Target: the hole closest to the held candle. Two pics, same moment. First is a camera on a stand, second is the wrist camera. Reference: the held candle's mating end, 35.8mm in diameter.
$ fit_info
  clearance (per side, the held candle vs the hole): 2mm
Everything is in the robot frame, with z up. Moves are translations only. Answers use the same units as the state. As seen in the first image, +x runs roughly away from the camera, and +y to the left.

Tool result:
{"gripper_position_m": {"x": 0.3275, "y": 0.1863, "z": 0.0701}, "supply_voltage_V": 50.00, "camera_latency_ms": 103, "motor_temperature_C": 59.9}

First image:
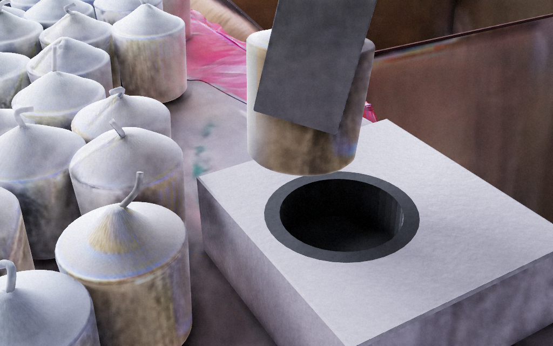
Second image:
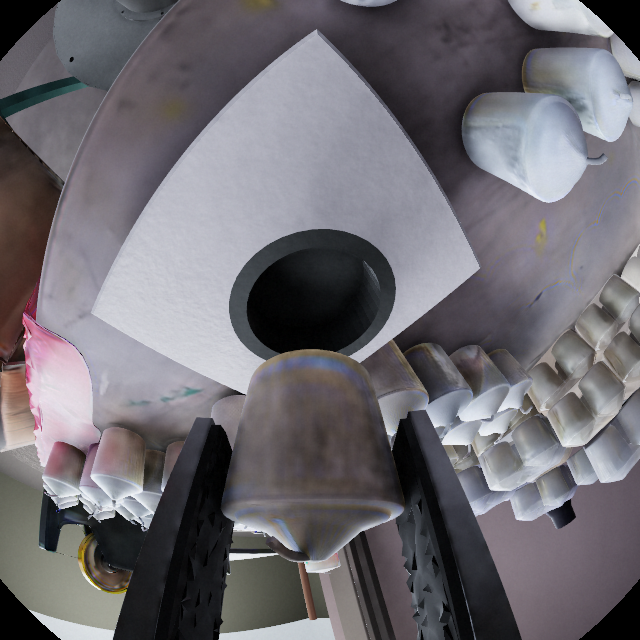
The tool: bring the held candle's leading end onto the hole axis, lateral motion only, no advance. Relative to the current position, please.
{"x": -0.0086, "y": -0.0122, "z": 0.0000}
